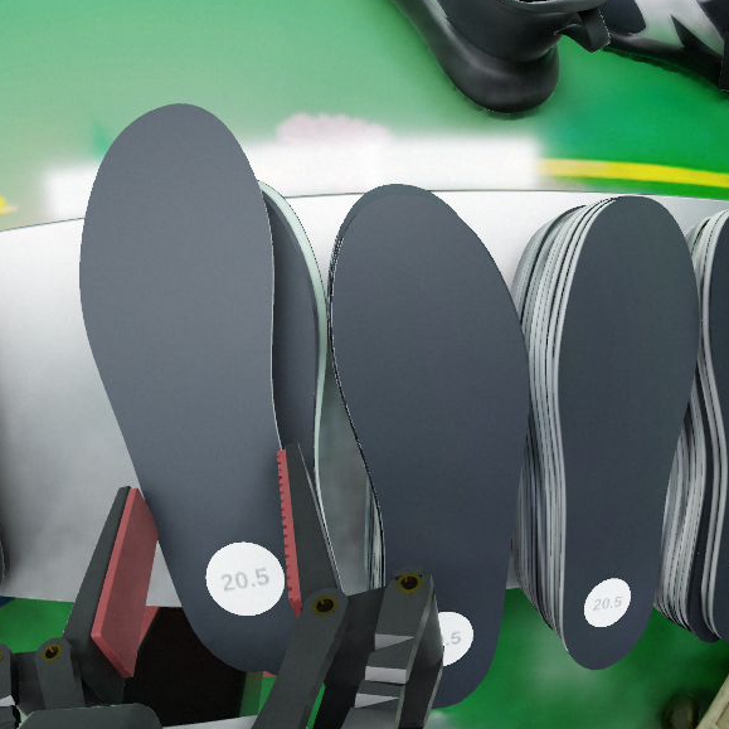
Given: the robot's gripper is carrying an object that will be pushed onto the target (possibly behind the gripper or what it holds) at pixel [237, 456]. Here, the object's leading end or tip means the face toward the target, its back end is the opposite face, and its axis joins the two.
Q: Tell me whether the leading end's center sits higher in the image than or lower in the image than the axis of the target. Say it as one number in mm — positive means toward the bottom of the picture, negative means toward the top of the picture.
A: -30
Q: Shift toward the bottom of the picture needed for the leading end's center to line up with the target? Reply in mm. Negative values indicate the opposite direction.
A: 30
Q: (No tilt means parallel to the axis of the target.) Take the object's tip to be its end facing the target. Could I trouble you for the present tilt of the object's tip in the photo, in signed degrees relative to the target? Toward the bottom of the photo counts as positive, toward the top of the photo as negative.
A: +7°
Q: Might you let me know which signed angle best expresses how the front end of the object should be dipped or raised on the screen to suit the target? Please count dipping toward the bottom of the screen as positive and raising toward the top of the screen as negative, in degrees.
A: -7°
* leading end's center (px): (189, 389)
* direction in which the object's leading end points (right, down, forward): [0.12, 0.02, 0.99]
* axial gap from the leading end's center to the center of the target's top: 19 mm
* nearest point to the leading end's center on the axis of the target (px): (231, 469)
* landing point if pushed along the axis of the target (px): (198, 382)
